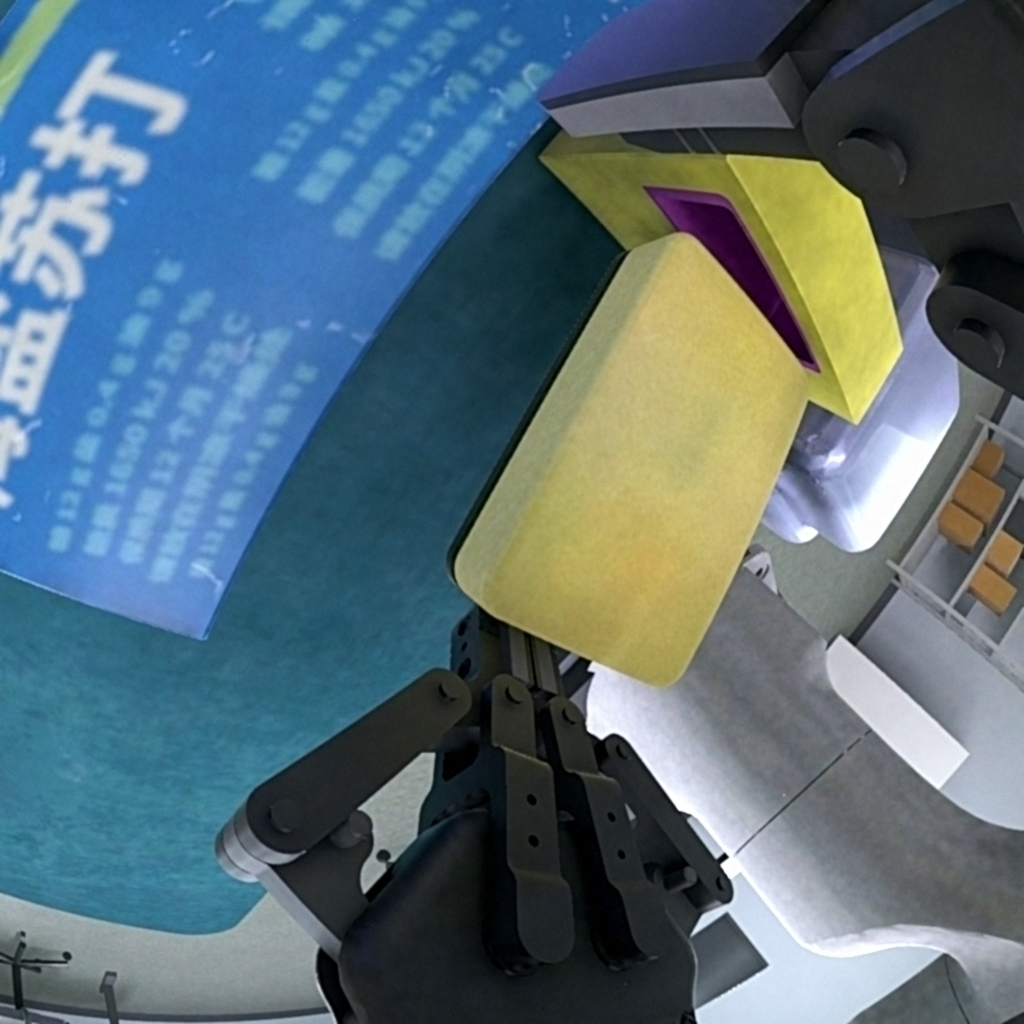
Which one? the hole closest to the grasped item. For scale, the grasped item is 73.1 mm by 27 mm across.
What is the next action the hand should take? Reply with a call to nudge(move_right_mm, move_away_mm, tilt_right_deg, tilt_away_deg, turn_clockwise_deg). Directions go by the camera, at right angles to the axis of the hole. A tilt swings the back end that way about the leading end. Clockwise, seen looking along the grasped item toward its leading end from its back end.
nudge(-0.2, -0.1, -9, 14, 15)
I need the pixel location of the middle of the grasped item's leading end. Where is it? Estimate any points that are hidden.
[727, 312]
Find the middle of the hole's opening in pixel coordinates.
[745, 286]
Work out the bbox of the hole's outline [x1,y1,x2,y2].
[653, 196, 815, 366]
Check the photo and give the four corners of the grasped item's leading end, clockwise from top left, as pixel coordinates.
[630, 250], [690, 227], [812, 375], [752, 377]
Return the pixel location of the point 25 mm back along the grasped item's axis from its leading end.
[698, 375]
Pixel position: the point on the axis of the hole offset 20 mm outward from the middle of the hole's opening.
[712, 332]
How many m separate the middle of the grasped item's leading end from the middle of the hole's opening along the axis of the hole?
0.0113 m
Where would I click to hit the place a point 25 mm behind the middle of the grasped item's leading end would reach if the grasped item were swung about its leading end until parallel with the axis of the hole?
[683, 373]
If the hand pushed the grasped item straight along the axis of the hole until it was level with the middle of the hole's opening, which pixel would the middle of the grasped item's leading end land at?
[746, 286]
